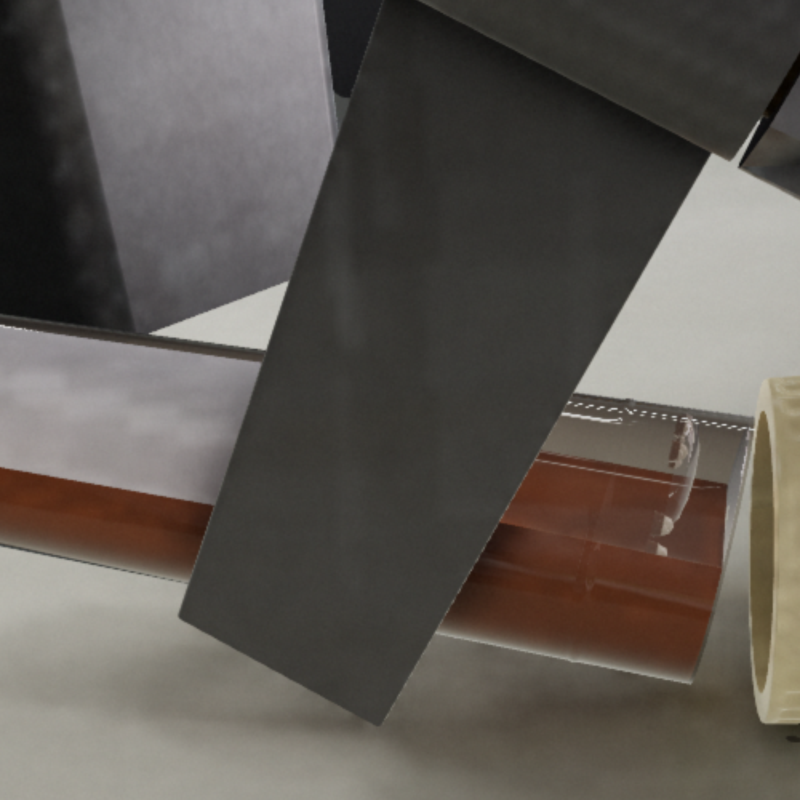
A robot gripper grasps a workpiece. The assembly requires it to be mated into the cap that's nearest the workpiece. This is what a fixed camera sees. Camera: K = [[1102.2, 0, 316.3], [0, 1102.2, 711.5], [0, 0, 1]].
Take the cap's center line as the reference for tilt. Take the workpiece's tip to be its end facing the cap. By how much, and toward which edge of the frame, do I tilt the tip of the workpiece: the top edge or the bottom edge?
13° toward the top edge
